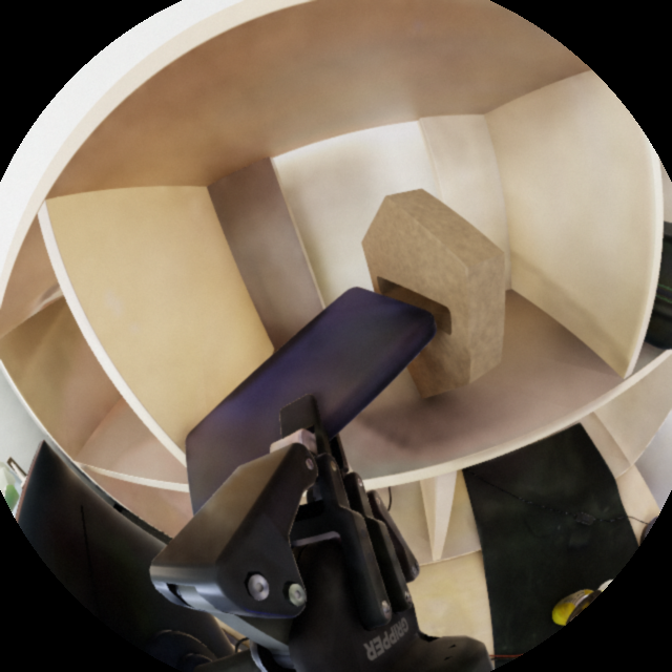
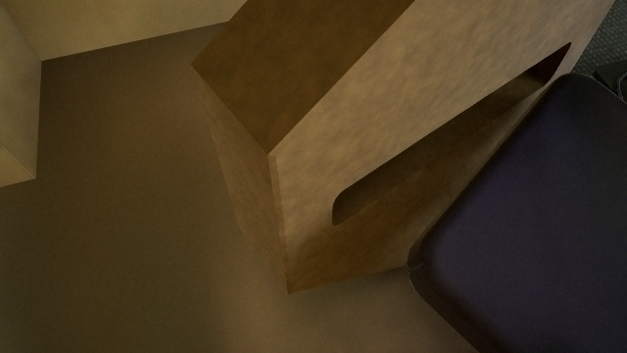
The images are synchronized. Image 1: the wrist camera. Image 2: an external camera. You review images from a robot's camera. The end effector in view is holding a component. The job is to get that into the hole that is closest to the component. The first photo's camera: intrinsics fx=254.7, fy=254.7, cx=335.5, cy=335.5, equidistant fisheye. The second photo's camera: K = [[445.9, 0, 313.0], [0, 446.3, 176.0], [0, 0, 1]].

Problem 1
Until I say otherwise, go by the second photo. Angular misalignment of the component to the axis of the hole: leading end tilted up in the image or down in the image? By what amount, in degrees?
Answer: up, 1.1 degrees
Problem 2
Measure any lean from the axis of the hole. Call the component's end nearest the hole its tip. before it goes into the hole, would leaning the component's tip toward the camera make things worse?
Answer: yes
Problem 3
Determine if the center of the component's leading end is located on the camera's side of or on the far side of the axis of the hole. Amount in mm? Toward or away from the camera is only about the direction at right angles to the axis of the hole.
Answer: camera's side, 2.6 mm
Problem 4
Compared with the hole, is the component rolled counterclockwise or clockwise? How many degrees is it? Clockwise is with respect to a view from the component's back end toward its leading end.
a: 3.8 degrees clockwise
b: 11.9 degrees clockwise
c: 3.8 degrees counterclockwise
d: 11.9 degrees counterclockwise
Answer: a
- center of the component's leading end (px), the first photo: (391, 301)
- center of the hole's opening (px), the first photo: (407, 298)
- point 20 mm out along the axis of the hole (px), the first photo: (381, 309)
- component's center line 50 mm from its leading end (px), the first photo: (335, 353)
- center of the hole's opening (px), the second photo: (460, 128)
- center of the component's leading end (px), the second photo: (491, 152)
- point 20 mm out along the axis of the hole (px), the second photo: (519, 176)
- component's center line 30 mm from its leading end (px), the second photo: (586, 233)
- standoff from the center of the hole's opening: 11.3 mm
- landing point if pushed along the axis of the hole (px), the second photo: (459, 125)
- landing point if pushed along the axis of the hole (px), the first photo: (405, 295)
